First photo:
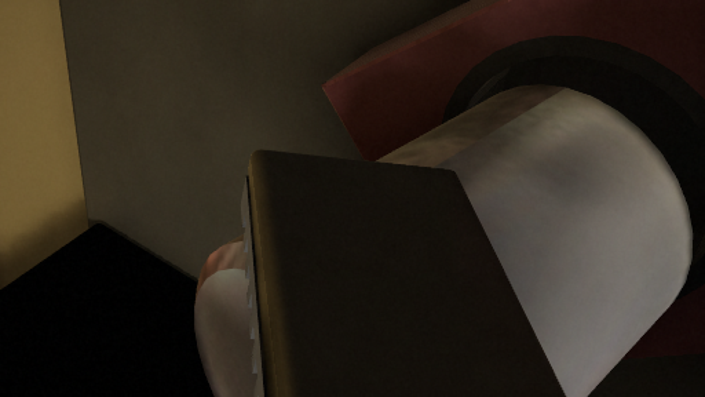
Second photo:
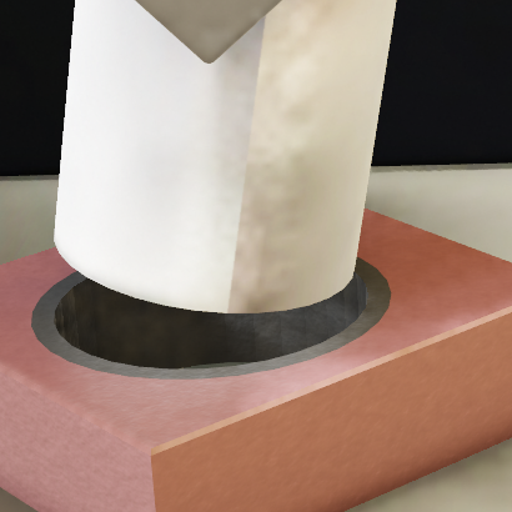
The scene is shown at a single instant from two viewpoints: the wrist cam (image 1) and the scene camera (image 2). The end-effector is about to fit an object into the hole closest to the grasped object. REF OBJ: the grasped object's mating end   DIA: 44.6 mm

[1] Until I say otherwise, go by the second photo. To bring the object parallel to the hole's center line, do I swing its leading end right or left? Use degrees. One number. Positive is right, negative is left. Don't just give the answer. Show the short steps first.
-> Leading end at (204, 254)
30 mm back along its center line: (227, 62)
If it were straight, that would be at (188, 59)
The difference has a component of 39.2 px right
At about 7.02 px/mm, that's 39.2 / 7.02 = 5.6 mm
Its tail end leans asin(5.6 / 30) = 11° that way, so its leading end points left
=> 11
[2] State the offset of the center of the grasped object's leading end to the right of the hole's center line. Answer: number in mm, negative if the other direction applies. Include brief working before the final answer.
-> Leading end at (204, 254), hole at (211, 302)
Gap along the axis ≈ 7.3 mm
Pushed straight in, it lands at (208, 300)
Its miss has a component of 3.0 px left
Scale that way ≈ 6.77 px/mm
Offset = 3.0 / 6.77 = 0.4 mm
=> -0.4
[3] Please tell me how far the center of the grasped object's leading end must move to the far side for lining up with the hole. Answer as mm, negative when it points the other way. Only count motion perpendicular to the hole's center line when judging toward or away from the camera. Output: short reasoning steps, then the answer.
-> The second photo: leading end at (204, 254), hole at (211, 302)
The first photo: leading end at (562, 210), hole at (576, 183)
Let g be the gap along the axis, d the offset away from the second photo's camera, and s the offset to the right in the second photo
s ≈ -0.4 mm
In the second photo it looks 7.2 mm out along the axis: 0.92 g + 0.39 d = 7.2
In the first photo it looks 5.0 mm out along the axis: 0.59 g + 0.75 d + 0.29 s = 5.0
Solving: g = 7.4 mm, d = 1.0 mm
=> -1.0
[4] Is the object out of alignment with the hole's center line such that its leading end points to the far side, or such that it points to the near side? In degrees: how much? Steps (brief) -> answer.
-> If it were straight, the object would be seen about 69° from end-on
It's seen about 67° from end-on
Its tail end leans 69 - 67 = 2° to the near side, so its leading end points to the far side
=> far side, 2°
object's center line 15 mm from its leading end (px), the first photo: (510, 251)
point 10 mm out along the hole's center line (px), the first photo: (554, 213)
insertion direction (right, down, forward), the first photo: [0.54, -0.50, 0.67]
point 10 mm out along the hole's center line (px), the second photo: (206, 239)
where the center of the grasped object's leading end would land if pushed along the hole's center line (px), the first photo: (578, 188)
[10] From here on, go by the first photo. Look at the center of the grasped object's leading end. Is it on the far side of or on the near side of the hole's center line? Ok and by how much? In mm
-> far side, 0.8 mm
